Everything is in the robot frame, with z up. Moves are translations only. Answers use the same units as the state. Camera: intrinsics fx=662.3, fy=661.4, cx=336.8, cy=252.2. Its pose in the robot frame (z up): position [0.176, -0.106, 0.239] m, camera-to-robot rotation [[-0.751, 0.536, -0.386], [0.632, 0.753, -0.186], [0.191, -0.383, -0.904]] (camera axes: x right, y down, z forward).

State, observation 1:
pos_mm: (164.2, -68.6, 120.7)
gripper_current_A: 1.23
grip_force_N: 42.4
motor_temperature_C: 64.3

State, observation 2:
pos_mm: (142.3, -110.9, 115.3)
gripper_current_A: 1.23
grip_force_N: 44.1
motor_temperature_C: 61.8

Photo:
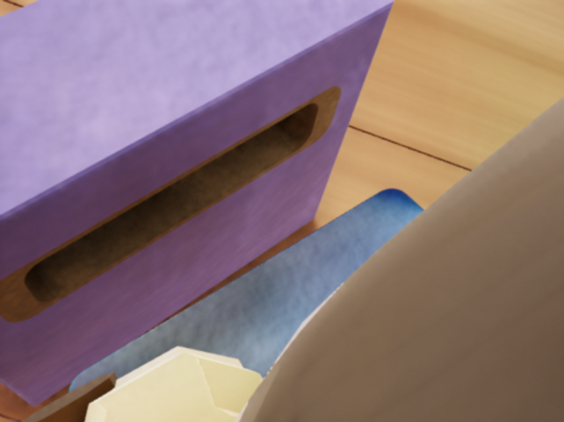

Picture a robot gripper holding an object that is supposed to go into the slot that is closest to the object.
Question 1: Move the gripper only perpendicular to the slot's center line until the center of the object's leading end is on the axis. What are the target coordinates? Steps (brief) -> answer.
Now at (142.3, -110.9, 115.3)
Move by (-8.6, 0.0, -24.2)
x: 142.3 - 8.6 = 133.7
y: -110.9 + 0.0 = -110.9
z: 115.3 - 24.2 = 91.1
Answer: (133.7, -110.9, 91.1)
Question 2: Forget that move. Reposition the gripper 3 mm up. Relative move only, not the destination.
(0.0, 0.0, 3.0)
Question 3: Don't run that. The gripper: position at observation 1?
(164.2, -68.6, 120.7)
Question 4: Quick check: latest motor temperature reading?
61.8 C
